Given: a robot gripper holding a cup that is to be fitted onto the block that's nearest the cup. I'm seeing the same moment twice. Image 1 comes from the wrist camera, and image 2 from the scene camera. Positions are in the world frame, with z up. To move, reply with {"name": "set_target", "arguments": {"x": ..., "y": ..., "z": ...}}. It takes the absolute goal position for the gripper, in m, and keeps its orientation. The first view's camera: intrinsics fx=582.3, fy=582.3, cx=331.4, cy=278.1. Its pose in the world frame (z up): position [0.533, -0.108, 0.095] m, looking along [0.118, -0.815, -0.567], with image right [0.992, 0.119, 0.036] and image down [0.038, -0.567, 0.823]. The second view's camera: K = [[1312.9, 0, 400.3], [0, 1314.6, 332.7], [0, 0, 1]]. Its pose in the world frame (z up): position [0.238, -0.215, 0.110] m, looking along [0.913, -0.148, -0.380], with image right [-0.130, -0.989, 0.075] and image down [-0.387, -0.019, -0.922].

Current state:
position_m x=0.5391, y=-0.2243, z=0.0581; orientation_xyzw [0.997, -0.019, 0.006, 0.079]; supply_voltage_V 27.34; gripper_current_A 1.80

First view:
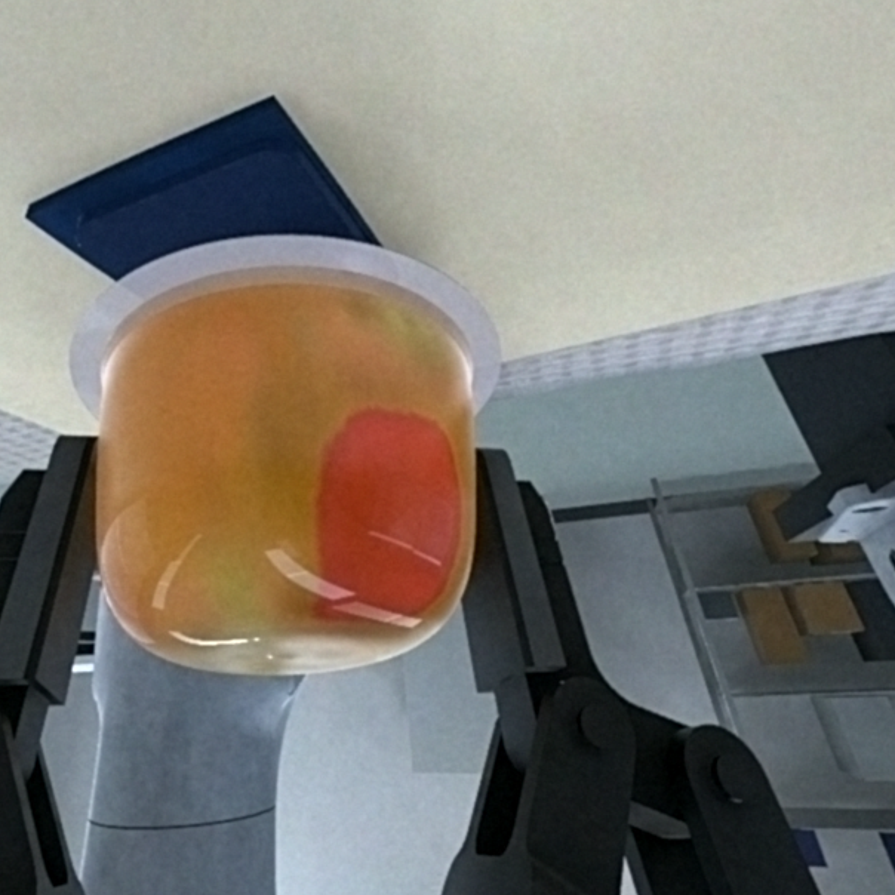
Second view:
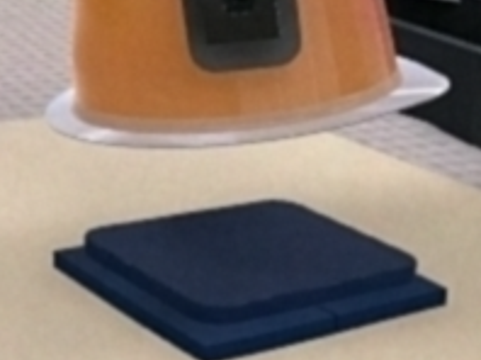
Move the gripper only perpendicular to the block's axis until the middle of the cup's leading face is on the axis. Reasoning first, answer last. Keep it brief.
Now at x=0.5391, y=-0.2243, z=0.0581
Move by x=-0.0107, y=-0.0010, z=0.0000
x: 0.5391 - 0.0107 = 0.5284
y: -0.2243 - 0.0010 = -0.2253
z: 0.0581 + 0.0000 = 0.0581
So: {"name": "set_target", "arguments": {"x": 0.5284, "y": -0.2253, "z": 0.0581}}
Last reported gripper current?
1.80 A
